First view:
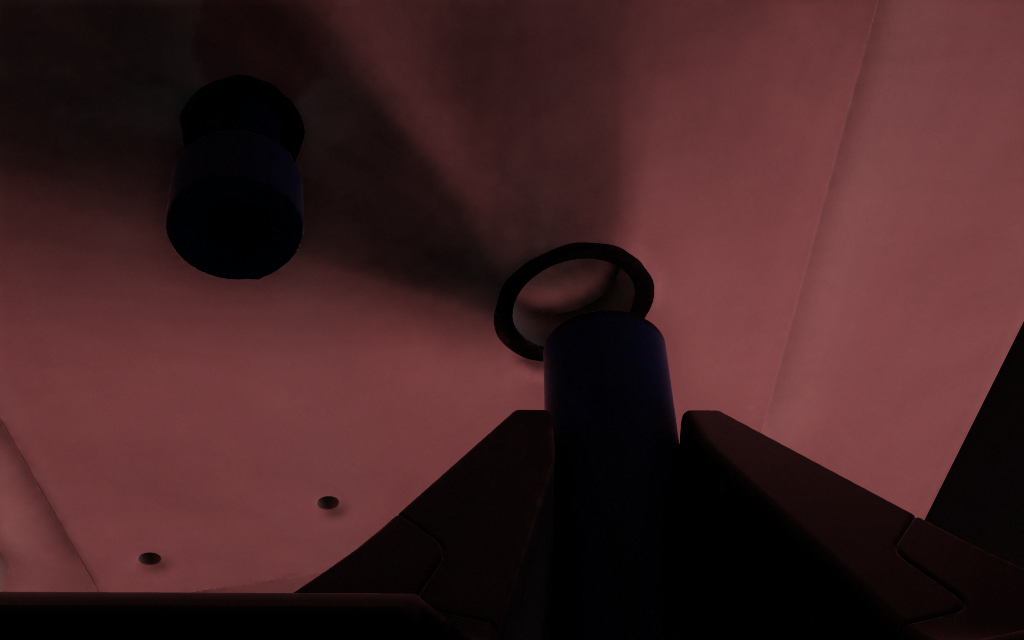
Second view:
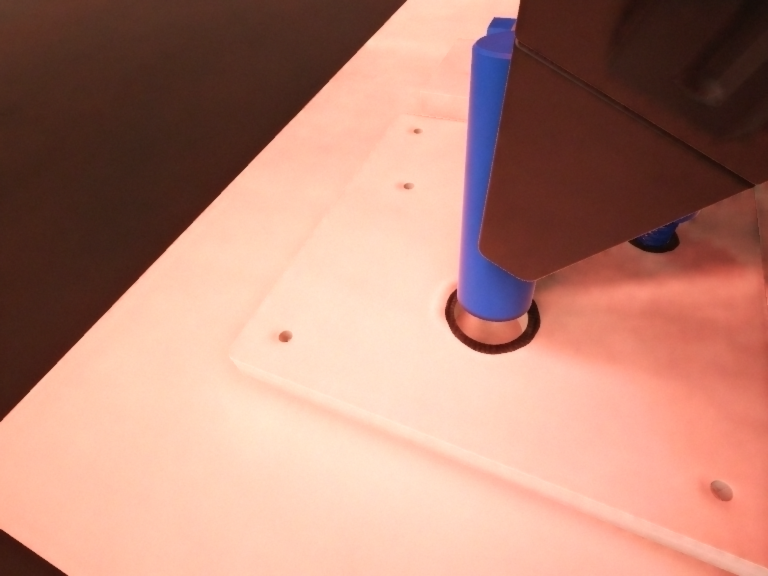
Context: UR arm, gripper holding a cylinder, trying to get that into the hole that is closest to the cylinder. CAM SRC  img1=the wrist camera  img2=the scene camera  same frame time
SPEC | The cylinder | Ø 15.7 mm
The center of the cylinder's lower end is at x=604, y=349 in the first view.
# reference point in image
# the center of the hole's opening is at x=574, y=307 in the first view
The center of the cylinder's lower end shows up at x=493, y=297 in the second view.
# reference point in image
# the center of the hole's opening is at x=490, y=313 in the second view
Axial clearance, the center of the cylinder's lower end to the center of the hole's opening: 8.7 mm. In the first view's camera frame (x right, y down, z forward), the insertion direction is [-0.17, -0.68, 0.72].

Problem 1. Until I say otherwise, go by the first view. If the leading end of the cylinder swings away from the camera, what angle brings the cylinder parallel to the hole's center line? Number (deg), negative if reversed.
0

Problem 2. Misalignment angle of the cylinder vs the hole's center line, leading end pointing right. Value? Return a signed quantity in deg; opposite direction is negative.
11

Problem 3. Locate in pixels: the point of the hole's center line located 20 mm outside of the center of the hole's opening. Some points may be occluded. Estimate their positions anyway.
x=610, y=418

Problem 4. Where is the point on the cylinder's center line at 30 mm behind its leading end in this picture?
x=620, y=557

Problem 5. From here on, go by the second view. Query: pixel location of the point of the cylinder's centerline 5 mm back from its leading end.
x=495, y=280

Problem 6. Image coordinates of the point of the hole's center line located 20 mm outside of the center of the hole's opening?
x=501, y=256

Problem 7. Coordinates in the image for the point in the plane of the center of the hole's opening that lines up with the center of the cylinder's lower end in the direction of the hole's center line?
x=489, y=319

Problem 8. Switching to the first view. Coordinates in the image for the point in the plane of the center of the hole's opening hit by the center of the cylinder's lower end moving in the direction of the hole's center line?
x=588, y=304
